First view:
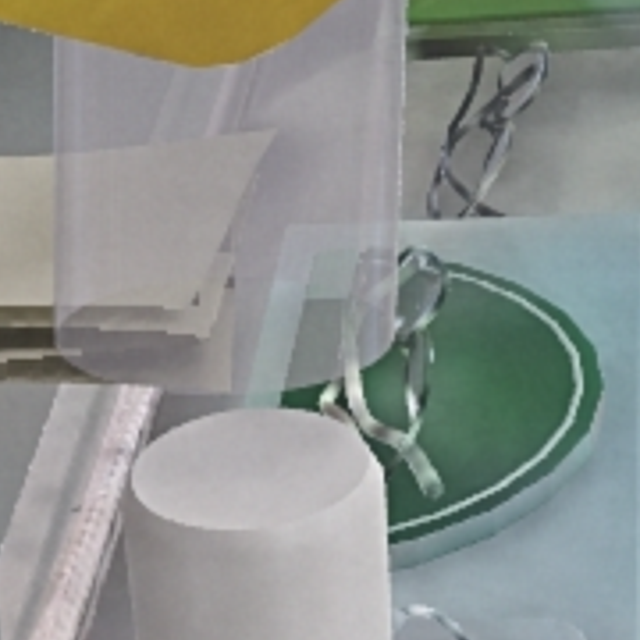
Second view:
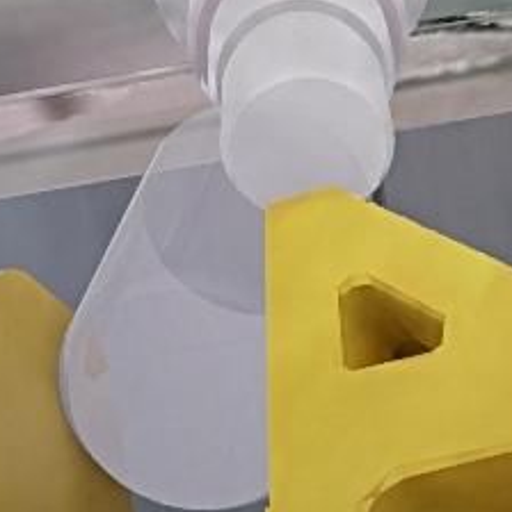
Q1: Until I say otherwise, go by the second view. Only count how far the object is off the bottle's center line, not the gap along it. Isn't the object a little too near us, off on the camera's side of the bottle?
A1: No
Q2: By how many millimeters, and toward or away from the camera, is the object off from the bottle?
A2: 2 mm away from the camera.
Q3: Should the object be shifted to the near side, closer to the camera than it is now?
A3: Yes
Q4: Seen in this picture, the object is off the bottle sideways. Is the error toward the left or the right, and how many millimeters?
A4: Toward the left, 4 mm
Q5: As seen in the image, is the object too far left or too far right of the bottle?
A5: Too far left
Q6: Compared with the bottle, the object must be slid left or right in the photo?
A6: Right
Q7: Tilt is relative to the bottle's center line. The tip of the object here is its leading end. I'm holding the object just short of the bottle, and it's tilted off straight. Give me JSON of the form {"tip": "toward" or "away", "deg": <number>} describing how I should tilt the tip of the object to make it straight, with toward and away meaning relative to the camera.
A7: {"tip": "toward", "deg": 2}
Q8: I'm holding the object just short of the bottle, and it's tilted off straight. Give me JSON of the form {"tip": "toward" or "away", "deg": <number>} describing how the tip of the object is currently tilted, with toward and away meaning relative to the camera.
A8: {"tip": "away", "deg": 2}
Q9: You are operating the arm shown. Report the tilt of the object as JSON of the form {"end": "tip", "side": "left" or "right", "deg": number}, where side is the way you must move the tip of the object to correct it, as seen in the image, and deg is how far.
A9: {"end": "tip", "side": "left", "deg": 8}
